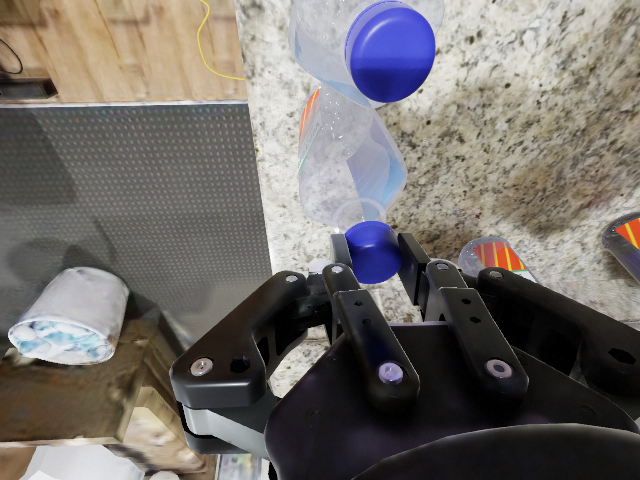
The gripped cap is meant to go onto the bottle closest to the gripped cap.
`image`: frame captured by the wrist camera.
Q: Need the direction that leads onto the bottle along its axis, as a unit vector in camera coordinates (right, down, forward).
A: [-0.07, -0.68, 0.73]
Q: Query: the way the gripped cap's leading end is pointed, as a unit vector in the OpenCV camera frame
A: [-0.03, -0.63, 0.78]
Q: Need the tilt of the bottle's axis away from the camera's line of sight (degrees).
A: 44
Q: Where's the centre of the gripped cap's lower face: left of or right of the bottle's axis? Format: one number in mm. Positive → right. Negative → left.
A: 2.1
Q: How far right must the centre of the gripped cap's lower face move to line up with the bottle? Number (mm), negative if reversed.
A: -2.1
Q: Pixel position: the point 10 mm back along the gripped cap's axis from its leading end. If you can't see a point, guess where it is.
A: (371, 255)
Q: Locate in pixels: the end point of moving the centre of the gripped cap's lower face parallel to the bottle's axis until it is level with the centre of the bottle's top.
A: (366, 235)
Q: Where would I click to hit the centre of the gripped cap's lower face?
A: (368, 243)
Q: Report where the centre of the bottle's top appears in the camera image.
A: (362, 236)
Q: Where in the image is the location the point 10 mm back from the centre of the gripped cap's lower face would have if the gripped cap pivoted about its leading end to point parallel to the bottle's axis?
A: (371, 256)
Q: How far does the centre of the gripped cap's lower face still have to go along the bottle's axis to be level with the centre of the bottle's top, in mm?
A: 6.1 mm
